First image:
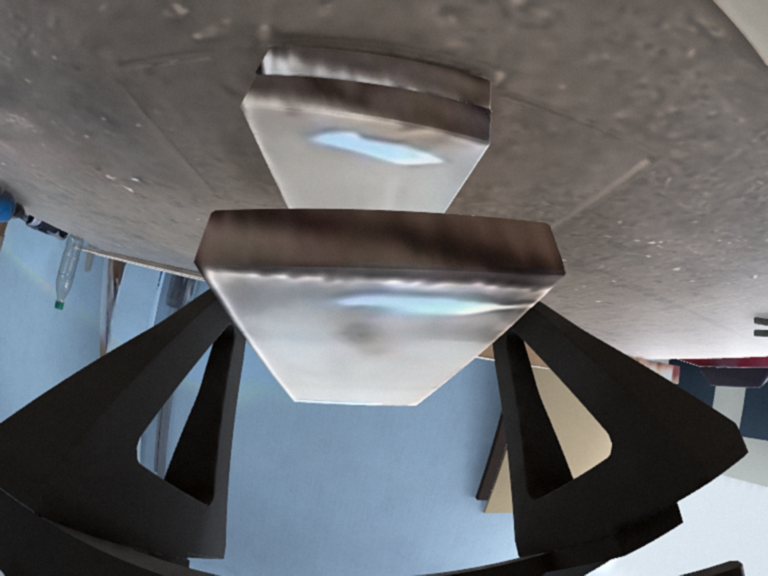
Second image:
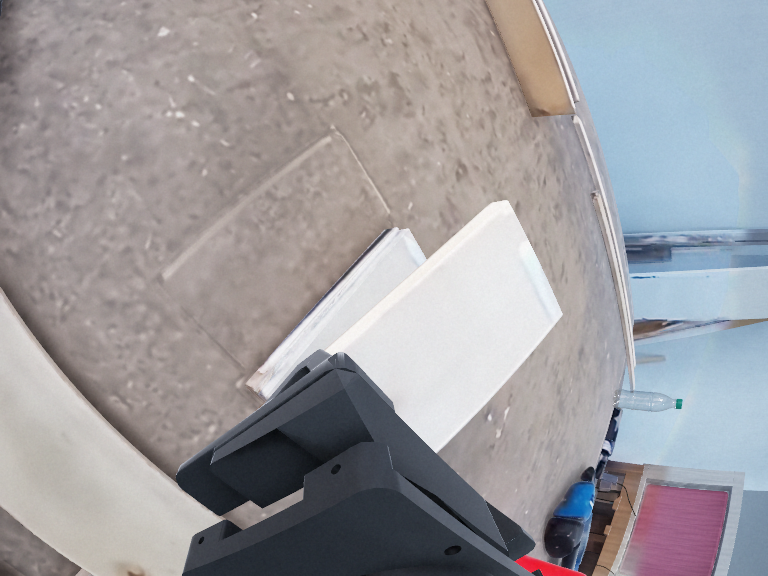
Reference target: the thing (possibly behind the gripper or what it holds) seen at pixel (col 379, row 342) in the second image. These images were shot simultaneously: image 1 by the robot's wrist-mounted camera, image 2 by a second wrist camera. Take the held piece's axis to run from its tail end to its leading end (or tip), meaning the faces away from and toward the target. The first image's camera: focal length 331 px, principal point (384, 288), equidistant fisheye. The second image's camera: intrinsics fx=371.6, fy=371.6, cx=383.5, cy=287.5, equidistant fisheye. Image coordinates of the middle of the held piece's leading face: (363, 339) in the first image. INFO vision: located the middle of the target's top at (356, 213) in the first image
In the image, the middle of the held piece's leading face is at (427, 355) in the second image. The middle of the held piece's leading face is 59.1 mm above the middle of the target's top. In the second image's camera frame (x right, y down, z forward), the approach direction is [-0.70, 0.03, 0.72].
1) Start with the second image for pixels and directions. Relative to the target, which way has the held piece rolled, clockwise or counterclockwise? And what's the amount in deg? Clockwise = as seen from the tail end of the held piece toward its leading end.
Clockwise, 1°
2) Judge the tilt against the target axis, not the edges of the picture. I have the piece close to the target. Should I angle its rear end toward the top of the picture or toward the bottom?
Top
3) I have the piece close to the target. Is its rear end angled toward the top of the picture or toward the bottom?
Bottom
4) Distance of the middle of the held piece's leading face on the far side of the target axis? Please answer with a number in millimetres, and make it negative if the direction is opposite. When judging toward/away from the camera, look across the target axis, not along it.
-22
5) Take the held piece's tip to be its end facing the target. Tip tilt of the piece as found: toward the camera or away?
As found, the tip is tilted 21° away from the camera.
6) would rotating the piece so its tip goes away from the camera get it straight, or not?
no
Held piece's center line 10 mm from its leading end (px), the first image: (362, 362)
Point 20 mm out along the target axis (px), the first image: (347, 251)
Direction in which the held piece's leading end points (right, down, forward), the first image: [-0.01, -0.87, 0.49]
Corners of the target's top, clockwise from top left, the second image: (409, 226), (453, 305), (345, 469), (264, 396)
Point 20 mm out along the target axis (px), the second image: (401, 345)
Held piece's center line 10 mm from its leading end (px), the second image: (437, 360)
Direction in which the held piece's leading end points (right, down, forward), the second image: [-0.37, -0.08, 0.92]
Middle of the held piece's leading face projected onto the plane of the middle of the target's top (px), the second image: (352, 345)
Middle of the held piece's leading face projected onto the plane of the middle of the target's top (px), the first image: (390, 206)
